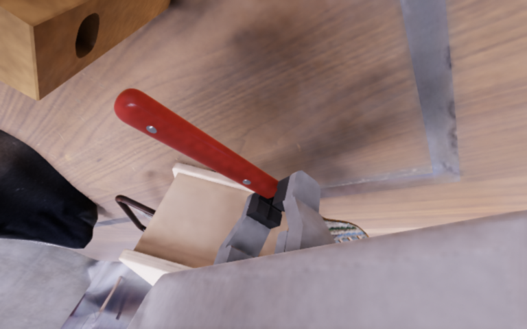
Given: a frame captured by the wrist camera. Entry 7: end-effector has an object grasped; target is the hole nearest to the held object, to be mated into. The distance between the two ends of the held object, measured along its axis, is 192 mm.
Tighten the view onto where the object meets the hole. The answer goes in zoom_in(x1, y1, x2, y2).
zoom_in(0, 0, 260, 260)
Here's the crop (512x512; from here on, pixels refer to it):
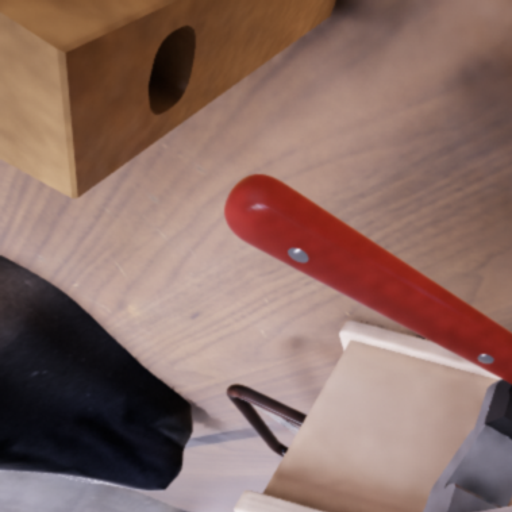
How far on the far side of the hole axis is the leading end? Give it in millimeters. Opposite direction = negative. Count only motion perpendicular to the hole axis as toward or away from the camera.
5
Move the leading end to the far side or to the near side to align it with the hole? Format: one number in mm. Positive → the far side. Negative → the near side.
-5
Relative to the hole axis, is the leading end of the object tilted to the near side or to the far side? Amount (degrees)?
Near side, 3.8°
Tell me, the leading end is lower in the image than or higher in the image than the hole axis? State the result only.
Lower
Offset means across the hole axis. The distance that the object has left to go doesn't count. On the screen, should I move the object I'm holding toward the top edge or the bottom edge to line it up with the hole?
top
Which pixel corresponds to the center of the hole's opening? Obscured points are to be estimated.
(171, 72)
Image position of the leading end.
(230, 192)
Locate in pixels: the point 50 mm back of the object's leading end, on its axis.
(436, 318)
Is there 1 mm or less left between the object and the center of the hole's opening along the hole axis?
No
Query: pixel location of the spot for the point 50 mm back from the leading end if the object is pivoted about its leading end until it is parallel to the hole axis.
(437, 322)
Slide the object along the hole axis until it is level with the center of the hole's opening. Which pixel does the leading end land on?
(142, 137)
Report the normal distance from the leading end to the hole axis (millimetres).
14 mm
